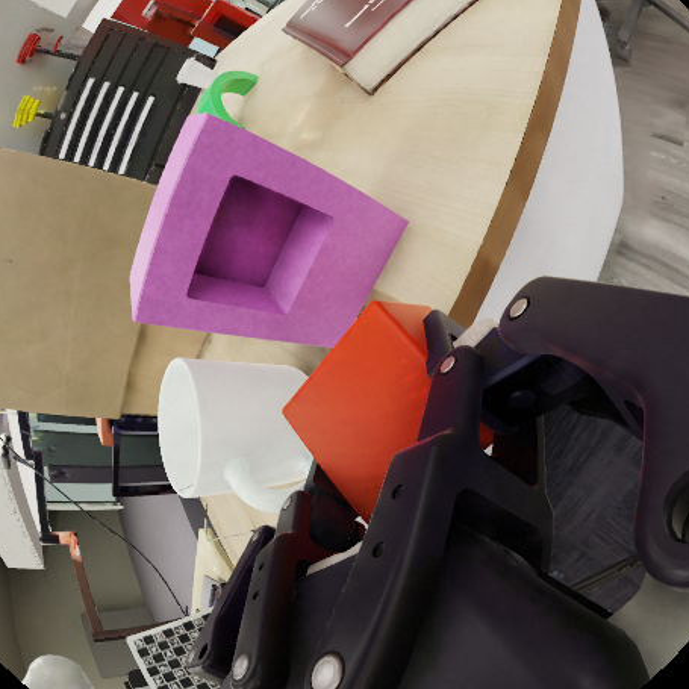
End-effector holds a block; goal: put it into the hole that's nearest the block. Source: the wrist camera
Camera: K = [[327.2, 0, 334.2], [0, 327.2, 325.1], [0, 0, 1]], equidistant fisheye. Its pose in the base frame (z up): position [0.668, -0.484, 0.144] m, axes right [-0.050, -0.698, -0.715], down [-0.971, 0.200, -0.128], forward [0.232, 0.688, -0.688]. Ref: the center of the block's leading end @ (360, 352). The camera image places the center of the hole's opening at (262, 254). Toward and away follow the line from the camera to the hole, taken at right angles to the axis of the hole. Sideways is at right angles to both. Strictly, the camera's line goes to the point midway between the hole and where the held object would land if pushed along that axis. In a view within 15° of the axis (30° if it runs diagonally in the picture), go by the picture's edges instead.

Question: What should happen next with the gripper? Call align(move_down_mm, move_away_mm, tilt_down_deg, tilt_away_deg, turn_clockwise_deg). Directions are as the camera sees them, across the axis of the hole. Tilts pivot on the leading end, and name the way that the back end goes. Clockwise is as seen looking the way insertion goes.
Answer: align(-0.2, -25.1, -4, -18, -1)
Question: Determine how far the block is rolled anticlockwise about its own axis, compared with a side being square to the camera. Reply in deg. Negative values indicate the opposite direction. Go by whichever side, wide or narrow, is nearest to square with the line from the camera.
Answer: 25
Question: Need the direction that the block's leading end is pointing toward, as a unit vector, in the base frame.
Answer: [0.80, 0.55, 0.25]
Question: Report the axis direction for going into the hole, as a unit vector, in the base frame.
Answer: [0.70, 0.72, 0.00]
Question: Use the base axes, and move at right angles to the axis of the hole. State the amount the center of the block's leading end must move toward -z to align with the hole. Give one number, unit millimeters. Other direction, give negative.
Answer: -22.7
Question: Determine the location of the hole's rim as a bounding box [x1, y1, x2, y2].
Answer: [184, 173, 335, 316]
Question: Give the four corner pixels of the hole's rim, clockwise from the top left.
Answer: (232, 173), (335, 218), (286, 316), (184, 297)
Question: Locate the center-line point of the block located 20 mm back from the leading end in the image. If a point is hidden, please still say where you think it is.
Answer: (395, 393)
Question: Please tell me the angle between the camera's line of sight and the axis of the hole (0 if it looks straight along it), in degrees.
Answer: 31
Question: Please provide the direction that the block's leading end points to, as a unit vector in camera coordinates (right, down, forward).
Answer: [-0.60, -0.70, 0.39]
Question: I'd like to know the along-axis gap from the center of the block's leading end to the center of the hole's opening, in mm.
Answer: 55.1
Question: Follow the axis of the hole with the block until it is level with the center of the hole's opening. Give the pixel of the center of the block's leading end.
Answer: (293, 285)
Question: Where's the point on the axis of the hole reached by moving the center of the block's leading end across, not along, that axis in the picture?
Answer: (328, 320)
